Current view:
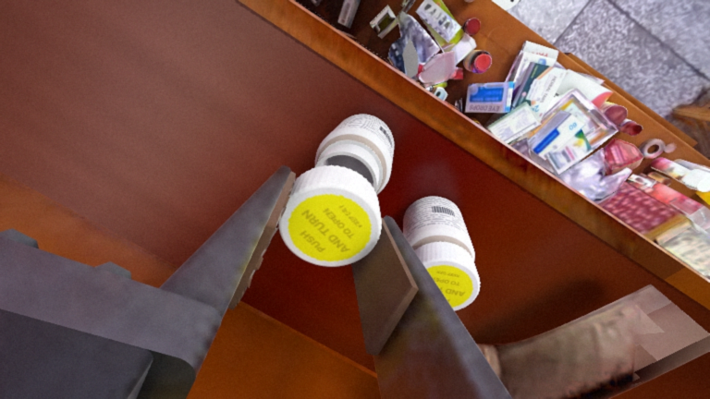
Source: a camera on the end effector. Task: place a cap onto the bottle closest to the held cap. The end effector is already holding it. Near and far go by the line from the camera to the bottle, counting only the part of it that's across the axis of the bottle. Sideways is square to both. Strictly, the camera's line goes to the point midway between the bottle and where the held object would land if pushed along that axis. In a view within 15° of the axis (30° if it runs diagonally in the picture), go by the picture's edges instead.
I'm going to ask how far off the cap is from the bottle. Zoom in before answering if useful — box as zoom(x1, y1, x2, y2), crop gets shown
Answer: zoom(230, 110, 390, 270)
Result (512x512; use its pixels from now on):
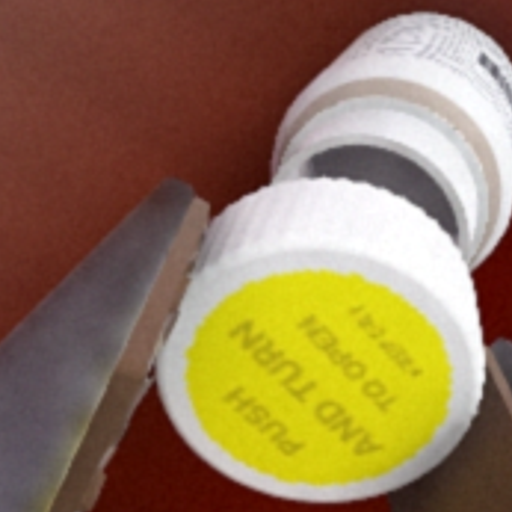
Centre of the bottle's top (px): [363, 236]
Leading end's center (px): [327, 314]
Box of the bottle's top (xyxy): [262, 133, 469, 329]
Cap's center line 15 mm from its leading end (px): [319, 385]
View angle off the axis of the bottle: 25.9°
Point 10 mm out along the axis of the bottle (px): [349, 265]
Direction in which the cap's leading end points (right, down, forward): [-0.01, -0.51, 0.86]
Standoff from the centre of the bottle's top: 21.2 mm
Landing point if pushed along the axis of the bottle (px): [360, 247]
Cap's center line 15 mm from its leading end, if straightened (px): [296, 377]
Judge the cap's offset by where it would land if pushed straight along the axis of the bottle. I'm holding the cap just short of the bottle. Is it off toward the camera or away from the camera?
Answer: It's off away from the camera.
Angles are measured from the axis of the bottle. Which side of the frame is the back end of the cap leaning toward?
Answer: Right
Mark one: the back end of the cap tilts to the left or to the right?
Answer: right
